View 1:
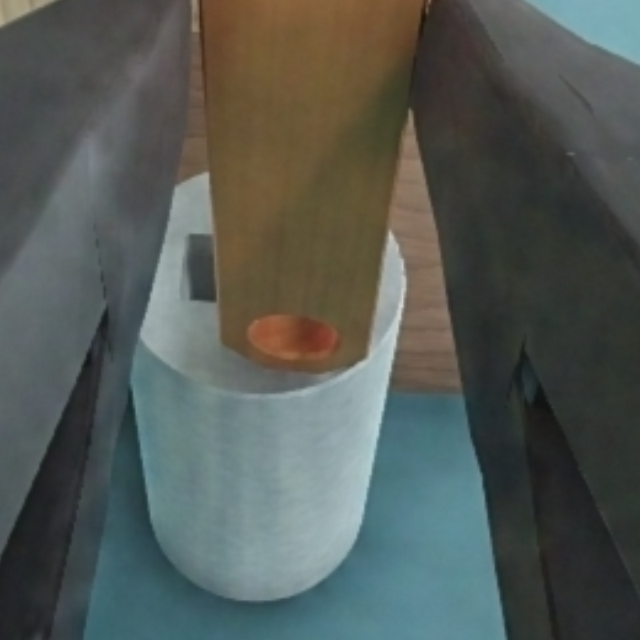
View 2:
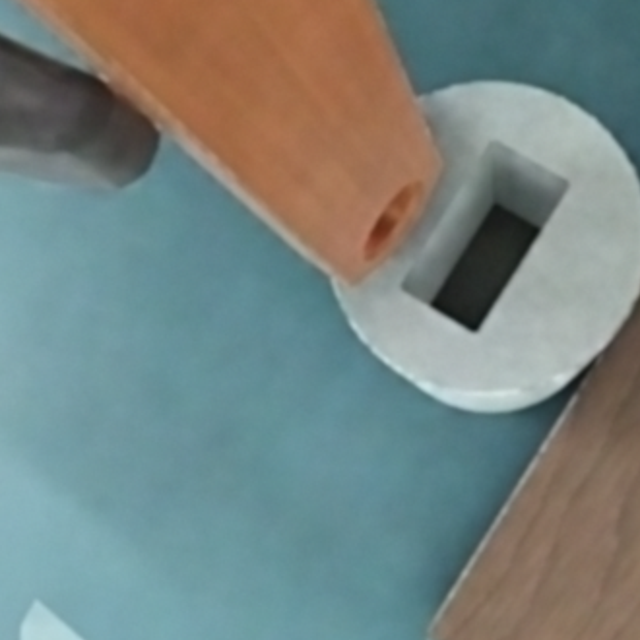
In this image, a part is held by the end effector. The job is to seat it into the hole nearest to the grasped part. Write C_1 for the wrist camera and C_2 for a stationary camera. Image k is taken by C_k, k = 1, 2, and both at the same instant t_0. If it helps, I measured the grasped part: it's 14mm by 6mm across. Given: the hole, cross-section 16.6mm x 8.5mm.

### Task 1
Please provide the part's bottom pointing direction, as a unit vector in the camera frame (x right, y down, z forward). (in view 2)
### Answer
[0.25, 0.13, 0.96]

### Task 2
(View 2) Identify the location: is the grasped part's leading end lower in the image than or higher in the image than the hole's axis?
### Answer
Higher

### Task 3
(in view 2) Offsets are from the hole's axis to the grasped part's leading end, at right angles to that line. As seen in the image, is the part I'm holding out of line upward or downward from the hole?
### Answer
upward

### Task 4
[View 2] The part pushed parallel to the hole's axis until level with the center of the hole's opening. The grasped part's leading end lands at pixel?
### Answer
(379, 221)

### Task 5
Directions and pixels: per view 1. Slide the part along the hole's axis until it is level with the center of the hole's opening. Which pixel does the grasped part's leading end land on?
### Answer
(295, 347)

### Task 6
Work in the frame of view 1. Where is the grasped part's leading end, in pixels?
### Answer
(295, 344)

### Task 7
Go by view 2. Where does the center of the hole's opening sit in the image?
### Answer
(484, 236)

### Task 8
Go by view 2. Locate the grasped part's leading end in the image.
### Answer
(379, 220)

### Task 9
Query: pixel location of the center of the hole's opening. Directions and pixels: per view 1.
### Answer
(262, 270)

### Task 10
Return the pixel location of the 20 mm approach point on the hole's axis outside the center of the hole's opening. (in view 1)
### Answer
(265, 139)

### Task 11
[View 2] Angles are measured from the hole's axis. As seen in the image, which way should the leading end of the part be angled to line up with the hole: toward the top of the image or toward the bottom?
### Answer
top

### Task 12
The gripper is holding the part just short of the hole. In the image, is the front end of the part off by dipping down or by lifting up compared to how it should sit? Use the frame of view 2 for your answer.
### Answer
down

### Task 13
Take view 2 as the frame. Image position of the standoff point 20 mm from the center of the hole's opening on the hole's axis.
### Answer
(480, 191)

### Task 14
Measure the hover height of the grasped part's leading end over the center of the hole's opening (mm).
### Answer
0.5

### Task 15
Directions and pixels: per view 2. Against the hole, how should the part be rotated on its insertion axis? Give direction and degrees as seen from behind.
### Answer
Anticlockwise 4.2°

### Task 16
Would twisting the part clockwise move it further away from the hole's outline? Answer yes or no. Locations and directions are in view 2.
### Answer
Yes

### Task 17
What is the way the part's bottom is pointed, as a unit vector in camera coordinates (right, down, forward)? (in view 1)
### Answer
[-0.03, 0.57, 0.82]

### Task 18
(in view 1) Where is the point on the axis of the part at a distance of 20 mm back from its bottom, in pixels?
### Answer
(301, 234)
